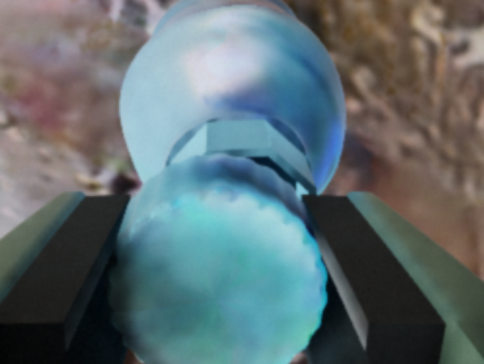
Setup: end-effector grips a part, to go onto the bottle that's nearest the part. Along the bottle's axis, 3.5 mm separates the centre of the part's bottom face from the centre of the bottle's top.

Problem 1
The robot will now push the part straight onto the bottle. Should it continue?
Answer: No. Tilt the part's rear end 5° away from the camera, pivoting on its leading end. Shift the part 4.4 mm right and 2.9 mm toward the camera. Then push it straight on.
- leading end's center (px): (216, 245)
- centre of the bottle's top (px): (242, 218)
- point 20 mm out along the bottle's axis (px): (247, 281)
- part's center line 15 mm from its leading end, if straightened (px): (217, 294)
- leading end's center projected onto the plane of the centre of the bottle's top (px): (216, 235)
